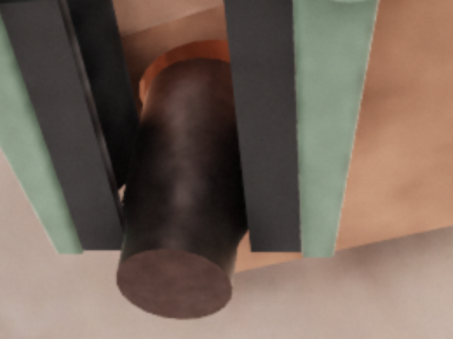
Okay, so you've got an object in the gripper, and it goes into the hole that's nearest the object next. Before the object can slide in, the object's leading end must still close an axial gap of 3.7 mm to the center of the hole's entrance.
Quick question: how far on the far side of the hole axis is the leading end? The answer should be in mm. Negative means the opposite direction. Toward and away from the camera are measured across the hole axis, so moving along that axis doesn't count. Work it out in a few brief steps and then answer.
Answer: Leading end at (204, 104), hole at (202, 85)
Gap along the axis ≈ 3.7 mm
Pushed straight in, it lands at (202, 88)
Its miss has a component of 2.3 px further from the camera
Scale that way ≈ 3.99 px/mm
Offset = 2.3 / 3.99 = 0.6 mm
Answer: 0.6
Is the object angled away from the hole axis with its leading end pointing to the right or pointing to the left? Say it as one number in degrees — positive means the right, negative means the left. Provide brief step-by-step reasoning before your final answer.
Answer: Leading end at (204, 104)
30 mm back along its center line: (180, 243)
If it were straight, that would be at (222, 257)
The difference has a component of 39.3 px to the left
At about 6.72 px/mm, that's 39.3 / 6.72 = 5.8 mm
Its rear end leans asin(5.8 / 30) = 11° that way, so its leading end points to the right
Answer: 11
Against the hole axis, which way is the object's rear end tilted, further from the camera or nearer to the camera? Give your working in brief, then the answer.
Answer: If it were straight, the object would be seen about 50° from end-on
It's seen about 43° from end-on
Its rear end leans 50 - 43 = 7° nearer to the camera, so its leading end points further from the camera
Answer: nearer
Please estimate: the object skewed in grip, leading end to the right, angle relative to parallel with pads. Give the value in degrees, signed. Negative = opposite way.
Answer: 1
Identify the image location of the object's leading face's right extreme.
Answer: (265, 103)
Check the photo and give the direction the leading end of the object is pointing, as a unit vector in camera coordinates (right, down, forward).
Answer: [0.21, -0.82, 0.54]
